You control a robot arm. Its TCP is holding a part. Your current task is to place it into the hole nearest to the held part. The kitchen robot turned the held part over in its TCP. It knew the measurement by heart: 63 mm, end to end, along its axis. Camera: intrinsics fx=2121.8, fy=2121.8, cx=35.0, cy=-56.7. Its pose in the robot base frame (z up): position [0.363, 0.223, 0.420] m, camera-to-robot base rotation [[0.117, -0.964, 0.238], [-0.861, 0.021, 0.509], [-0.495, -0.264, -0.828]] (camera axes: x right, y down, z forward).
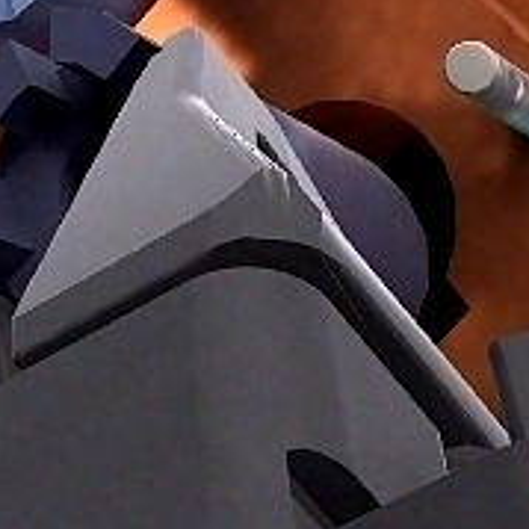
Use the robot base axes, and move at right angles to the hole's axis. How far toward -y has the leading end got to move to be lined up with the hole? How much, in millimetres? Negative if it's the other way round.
3
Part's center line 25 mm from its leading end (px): [218, 236]
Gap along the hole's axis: 2 mm

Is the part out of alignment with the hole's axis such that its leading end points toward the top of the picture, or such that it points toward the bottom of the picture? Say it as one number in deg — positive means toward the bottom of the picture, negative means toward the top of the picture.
1
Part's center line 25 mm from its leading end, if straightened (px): [220, 243]
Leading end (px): [312, 275]
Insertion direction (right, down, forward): [0.50, 0.26, 0.83]
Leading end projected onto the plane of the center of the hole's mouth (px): [318, 277]

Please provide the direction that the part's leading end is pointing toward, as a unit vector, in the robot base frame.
[-0.03, -0.01, -1.00]
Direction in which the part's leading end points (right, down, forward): [0.50, 0.29, 0.81]
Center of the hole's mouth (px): [349, 232]

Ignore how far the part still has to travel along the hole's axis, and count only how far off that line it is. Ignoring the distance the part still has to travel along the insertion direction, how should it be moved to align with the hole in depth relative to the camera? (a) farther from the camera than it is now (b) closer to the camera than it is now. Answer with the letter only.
b

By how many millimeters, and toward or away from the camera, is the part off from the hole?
2 mm away from the camera.

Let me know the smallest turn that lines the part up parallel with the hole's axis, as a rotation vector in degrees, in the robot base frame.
[1, -2, 0]

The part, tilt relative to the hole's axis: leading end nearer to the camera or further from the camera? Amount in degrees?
1 degree nearer

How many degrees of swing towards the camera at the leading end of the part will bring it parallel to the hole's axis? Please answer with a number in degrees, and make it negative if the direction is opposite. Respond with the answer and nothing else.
-1
